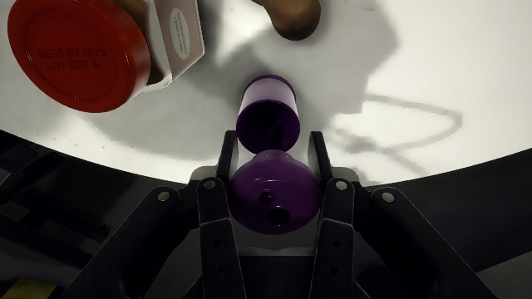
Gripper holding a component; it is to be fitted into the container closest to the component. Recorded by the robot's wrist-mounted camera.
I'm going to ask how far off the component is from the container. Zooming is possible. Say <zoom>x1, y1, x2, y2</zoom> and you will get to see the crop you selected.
<zoom>160, 20, 360, 220</zoom>
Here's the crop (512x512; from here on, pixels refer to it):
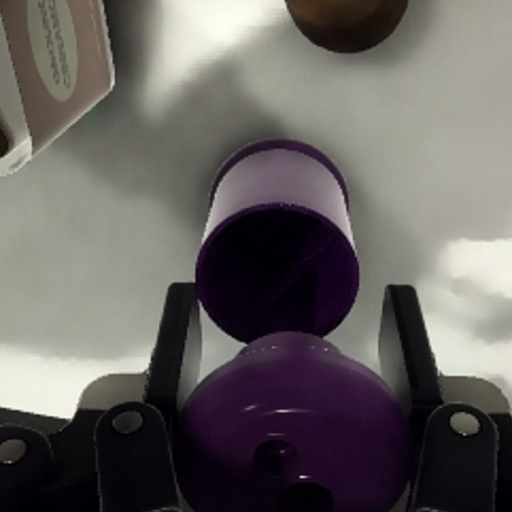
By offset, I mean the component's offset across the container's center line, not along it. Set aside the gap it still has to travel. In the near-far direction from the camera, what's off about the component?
It's too far from the camera.
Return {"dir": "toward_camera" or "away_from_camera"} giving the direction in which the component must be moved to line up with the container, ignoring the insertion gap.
{"dir": "toward_camera"}
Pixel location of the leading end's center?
(289,386)
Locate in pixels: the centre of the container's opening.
(277,281)
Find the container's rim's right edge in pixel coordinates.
(353,282)
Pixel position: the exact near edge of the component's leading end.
(290,331)
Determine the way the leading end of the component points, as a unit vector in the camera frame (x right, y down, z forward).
[0.00, -0.53, 0.85]
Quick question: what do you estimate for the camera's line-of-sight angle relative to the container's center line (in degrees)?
27°
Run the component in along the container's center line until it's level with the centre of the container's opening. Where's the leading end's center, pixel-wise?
(289,313)
